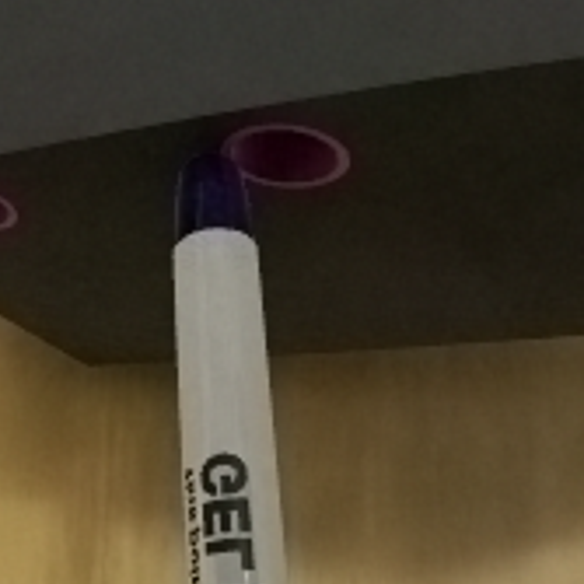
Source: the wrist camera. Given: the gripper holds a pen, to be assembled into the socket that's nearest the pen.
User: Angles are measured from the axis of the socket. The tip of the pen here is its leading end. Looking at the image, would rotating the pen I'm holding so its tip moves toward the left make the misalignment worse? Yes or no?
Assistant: Yes
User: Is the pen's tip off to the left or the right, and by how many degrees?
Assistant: The left, 9°
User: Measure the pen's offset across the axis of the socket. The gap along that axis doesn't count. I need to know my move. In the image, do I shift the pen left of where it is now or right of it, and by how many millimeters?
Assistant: Right of it, 9.8 mm
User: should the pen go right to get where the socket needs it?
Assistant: yes
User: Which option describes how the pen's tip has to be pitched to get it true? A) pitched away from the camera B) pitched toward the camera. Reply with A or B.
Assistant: B
